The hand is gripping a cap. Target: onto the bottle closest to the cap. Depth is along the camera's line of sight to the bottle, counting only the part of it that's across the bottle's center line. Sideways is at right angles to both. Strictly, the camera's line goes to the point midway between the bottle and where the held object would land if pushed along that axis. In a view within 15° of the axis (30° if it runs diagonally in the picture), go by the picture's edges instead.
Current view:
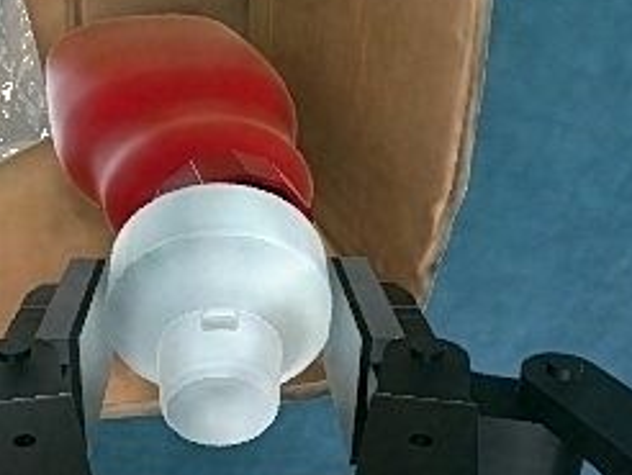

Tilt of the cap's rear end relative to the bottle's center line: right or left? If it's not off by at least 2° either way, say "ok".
left
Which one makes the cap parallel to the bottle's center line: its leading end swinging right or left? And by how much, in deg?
left, 15°
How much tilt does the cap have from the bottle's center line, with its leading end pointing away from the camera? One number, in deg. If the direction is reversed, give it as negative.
-6
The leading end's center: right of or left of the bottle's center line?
left
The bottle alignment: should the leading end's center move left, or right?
right
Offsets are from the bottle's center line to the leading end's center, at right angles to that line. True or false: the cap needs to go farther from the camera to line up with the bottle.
True
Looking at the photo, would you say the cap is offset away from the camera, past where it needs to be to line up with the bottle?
No
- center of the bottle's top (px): [237, 250]
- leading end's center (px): [218, 270]
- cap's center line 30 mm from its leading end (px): [219, 387]
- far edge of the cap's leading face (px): [254, 341]
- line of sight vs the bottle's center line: 32°
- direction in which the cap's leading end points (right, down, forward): [0.04, -0.63, 0.78]
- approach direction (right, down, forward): [-0.16, -0.47, 0.87]
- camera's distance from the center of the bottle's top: 18.0 cm
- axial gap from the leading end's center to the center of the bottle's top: 1.53 cm
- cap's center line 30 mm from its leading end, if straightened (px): [257, 360]
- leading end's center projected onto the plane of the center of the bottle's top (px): [202, 234]
